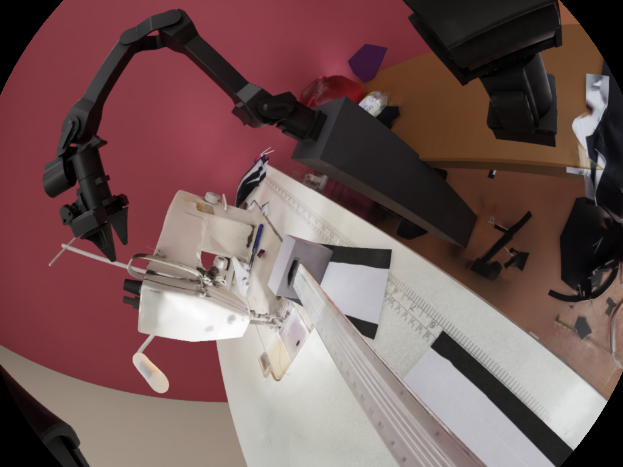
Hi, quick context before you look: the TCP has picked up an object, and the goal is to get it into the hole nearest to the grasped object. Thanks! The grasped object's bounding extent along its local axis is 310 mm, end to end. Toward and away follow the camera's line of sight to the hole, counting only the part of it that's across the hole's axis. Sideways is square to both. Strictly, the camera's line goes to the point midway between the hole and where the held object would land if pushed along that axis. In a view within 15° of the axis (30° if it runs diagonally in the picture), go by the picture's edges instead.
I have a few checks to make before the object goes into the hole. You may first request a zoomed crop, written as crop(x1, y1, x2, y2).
crop(260, 240, 360, 340)
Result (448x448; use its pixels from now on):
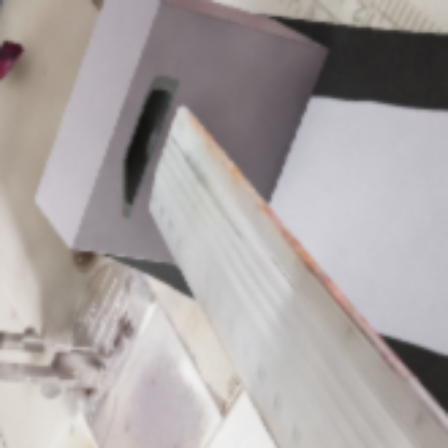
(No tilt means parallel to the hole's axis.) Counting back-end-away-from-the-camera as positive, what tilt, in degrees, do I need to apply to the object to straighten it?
14 degrees
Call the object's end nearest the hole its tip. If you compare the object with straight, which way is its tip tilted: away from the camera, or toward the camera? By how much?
Away from the camera, 14 degrees
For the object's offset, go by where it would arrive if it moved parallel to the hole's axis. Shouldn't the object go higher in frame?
No
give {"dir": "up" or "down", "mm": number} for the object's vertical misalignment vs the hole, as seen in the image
{"dir": "up", "mm": 2}
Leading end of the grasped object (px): [164, 157]
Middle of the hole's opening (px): [141, 147]
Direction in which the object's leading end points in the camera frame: [-0.25, -0.14, 0.96]
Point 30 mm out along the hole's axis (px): [189, 194]
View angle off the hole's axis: 34 degrees
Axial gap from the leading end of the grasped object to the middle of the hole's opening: 12 mm
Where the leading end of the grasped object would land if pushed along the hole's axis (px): [146, 139]
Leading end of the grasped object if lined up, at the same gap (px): [159, 165]
